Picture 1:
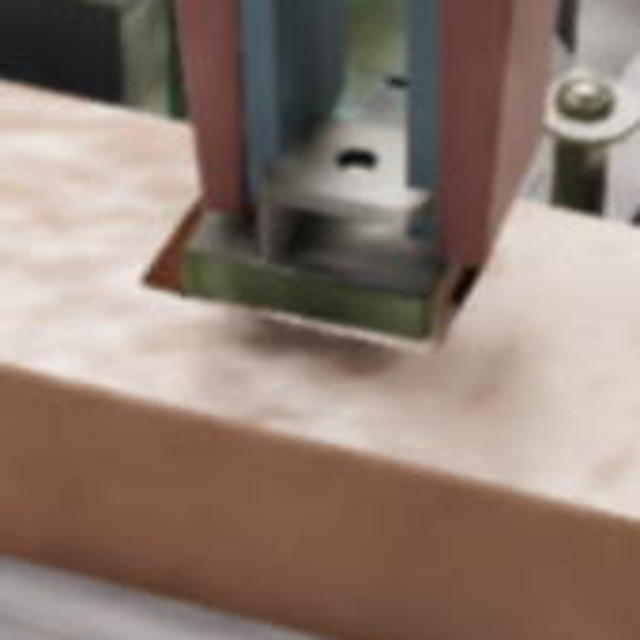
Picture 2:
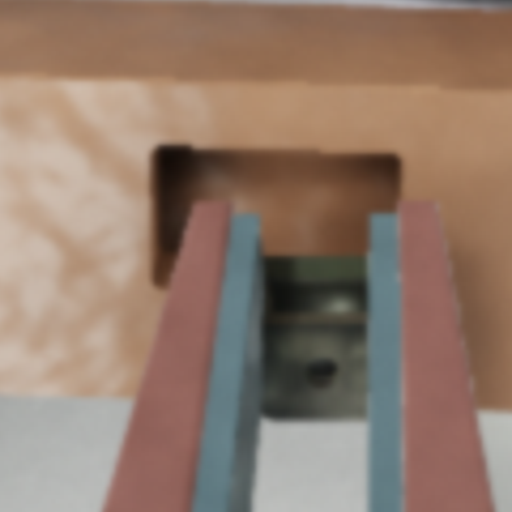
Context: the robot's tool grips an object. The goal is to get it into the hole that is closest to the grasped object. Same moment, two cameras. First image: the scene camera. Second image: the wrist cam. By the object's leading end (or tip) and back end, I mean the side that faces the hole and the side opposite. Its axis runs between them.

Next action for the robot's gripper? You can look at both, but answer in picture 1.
Twist the object 2.9° clockwise, as seen from its back end. Shift the object 8.6 mm away from the camera. Then slide it straight in.

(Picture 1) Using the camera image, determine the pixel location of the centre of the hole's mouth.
[318, 264]

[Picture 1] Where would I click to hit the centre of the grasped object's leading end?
[324, 279]

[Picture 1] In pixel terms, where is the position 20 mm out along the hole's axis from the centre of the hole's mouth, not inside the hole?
[323, 85]

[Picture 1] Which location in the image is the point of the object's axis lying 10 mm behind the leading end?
[326, 188]

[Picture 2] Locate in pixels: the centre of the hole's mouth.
[275, 222]

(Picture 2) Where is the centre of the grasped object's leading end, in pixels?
[301, 304]

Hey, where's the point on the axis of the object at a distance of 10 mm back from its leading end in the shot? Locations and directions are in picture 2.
[297, 355]

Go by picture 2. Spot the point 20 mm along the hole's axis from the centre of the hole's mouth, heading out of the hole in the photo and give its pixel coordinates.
[266, 319]

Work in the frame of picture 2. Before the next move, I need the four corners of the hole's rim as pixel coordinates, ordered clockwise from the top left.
[150, 145], [402, 154], [396, 297], [151, 288]

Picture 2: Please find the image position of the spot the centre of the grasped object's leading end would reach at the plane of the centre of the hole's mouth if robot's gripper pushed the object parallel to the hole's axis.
[303, 282]

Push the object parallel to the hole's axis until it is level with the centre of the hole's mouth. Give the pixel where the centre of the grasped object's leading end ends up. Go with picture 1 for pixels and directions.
[323, 319]
